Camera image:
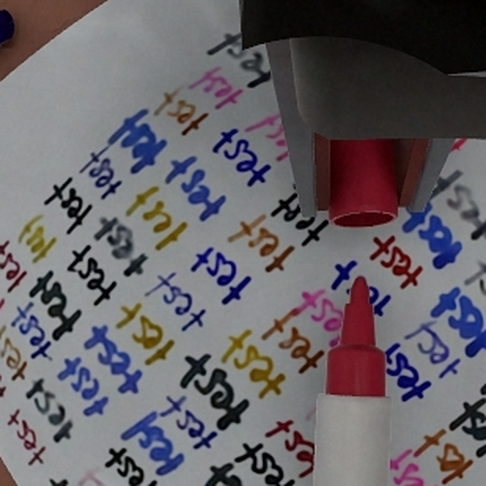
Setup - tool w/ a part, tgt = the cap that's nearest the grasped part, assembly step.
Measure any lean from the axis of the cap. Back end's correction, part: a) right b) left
a

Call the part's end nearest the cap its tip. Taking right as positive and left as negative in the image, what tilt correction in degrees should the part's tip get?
-6.7°

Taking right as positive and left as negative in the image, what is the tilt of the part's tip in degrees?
6.7°

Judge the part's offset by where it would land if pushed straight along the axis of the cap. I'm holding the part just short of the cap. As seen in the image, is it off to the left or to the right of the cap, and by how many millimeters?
To the left, 1.6 mm

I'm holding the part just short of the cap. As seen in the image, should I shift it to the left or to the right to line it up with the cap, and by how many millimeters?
To the right, 1.6 mm

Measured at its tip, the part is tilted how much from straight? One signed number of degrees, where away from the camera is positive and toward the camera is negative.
+6.0°

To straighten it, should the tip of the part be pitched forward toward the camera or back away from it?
The tip should be pitched forward toward the camera.

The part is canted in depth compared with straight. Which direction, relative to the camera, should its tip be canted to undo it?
Toward the camera
